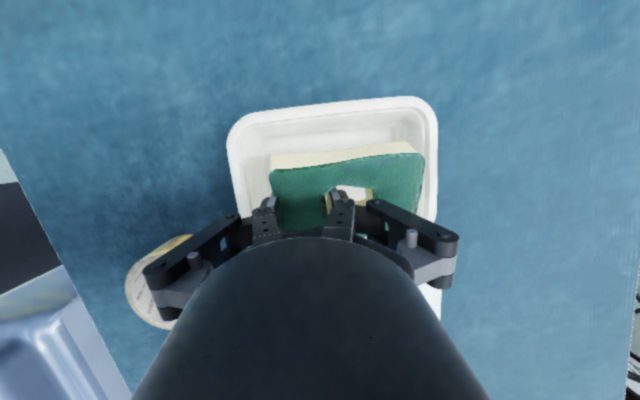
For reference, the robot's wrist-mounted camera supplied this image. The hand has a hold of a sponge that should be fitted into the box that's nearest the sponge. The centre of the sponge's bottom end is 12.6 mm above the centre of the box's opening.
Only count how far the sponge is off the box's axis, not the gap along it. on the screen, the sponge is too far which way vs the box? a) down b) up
a
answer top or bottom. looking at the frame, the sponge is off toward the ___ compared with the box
bottom
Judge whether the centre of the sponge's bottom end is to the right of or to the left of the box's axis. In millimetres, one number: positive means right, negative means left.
1.9
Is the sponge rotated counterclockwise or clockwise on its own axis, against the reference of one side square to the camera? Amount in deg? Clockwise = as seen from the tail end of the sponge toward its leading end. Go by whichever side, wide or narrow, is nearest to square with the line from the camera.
Clockwise, 13 degrees
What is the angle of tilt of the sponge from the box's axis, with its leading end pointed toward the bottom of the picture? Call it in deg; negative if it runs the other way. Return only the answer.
-19
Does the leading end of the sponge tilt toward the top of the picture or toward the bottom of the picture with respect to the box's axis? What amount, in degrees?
Up, 19 degrees
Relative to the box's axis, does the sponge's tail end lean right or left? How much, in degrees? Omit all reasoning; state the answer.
Right, 4 degrees
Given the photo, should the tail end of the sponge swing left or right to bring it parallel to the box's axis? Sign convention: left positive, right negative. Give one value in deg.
4
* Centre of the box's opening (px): (336, 178)
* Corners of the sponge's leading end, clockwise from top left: (266, 154), (409, 139), (399, 215), (281, 228)
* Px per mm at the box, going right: 1.1
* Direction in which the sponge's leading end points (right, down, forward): [-0.08, -0.54, 0.84]
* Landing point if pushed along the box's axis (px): (338, 185)
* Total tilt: 20 degrees
